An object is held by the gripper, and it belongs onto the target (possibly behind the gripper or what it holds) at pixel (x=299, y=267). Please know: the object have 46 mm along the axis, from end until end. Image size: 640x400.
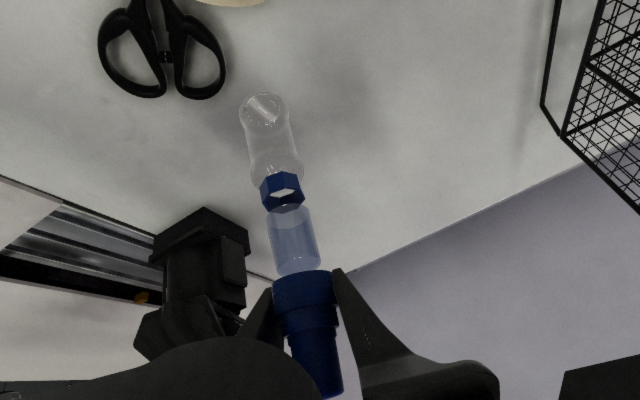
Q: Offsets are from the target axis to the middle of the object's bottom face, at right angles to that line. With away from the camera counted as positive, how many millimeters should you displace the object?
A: -1.6 mm

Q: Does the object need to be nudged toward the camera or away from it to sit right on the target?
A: Toward it

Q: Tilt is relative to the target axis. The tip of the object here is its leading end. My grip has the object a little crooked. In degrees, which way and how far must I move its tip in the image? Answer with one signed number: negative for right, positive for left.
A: 4°

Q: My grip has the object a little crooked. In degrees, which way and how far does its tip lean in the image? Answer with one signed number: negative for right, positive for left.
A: -4°

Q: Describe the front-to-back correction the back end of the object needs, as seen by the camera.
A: Leaning toward the camera
